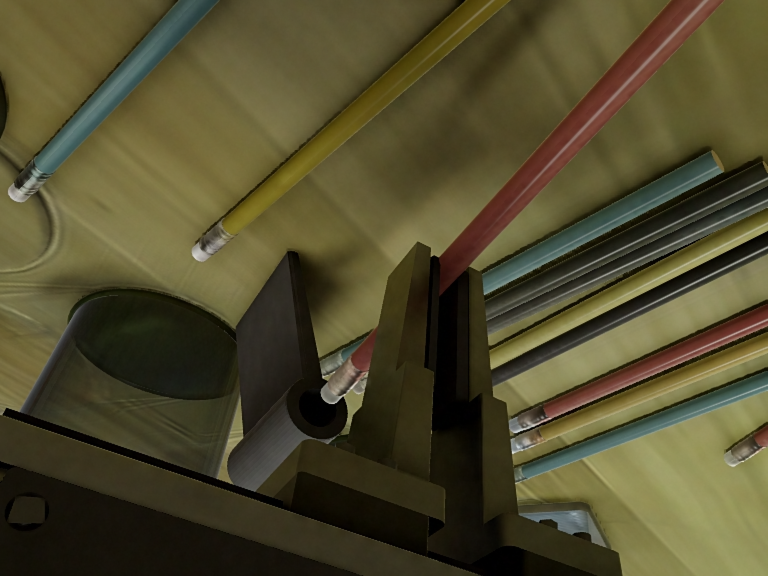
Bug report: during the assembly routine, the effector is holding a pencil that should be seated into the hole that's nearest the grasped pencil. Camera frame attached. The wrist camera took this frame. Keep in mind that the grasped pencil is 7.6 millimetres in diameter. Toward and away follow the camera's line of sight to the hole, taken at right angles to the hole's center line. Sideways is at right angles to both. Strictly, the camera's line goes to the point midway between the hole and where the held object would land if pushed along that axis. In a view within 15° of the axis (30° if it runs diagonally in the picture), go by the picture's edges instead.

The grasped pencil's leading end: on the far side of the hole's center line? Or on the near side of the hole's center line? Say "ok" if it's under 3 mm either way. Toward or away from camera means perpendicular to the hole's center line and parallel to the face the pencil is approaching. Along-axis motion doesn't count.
Far side
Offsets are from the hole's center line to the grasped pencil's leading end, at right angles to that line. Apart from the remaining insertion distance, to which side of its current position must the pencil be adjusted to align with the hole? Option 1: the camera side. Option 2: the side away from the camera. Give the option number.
1
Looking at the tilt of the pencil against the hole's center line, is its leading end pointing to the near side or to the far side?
Near side
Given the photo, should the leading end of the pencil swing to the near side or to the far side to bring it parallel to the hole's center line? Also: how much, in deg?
Far side, 3°
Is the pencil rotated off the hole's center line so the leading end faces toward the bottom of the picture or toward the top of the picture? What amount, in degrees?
Down, 2°
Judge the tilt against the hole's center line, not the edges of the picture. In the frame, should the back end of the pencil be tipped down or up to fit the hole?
down
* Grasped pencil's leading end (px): (328, 395)
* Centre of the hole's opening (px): (317, 407)
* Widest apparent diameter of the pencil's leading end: 20 px
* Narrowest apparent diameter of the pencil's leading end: 16 px
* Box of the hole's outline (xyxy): [298, 388, 336, 426]
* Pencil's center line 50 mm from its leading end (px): (406, 312)
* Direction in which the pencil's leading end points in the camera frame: [-0.49, 0.57, 0.66]
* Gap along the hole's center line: 2.7 mm
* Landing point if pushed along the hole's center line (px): (325, 399)
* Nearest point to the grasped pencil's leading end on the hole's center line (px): (321, 404)
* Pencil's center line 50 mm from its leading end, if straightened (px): (406, 321)
